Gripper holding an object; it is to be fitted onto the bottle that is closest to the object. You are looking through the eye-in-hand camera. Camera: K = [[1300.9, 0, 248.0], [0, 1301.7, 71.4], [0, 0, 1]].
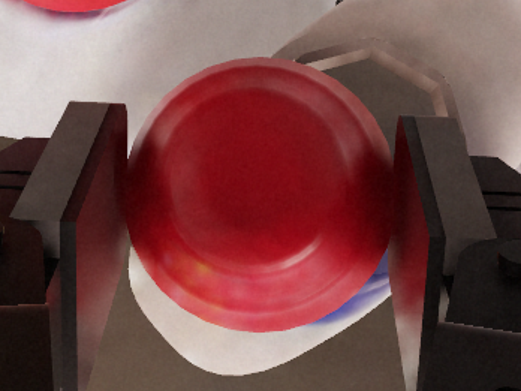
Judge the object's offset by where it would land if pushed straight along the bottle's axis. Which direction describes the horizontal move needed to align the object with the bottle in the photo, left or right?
Right
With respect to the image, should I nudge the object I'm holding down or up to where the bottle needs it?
up
